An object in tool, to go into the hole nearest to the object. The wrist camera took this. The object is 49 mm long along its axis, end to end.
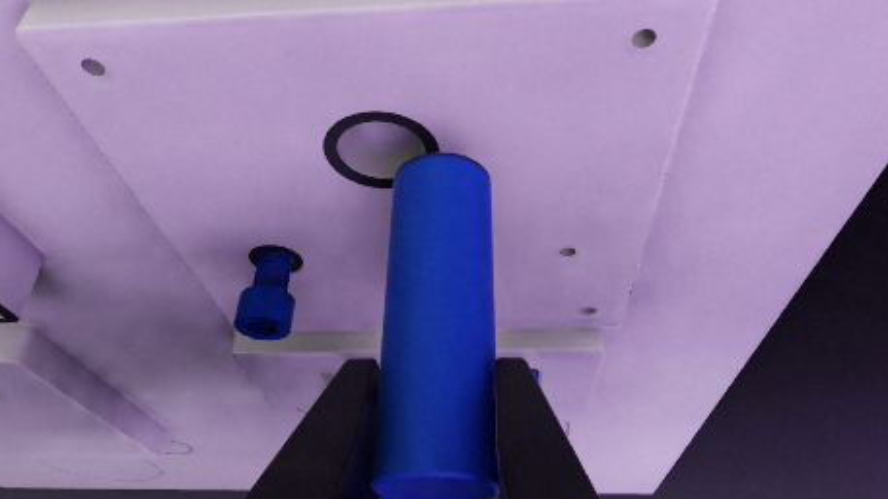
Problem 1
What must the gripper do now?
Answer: Move the object 11 mm left and 11 mm away from the camera. Then push it straight in.
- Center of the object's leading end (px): (442, 181)
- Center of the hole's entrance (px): (381, 152)
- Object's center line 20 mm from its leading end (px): (439, 287)
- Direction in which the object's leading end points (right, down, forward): [0.02, -0.82, 0.57]
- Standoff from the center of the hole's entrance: 15 mm
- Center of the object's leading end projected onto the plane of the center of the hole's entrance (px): (444, 117)
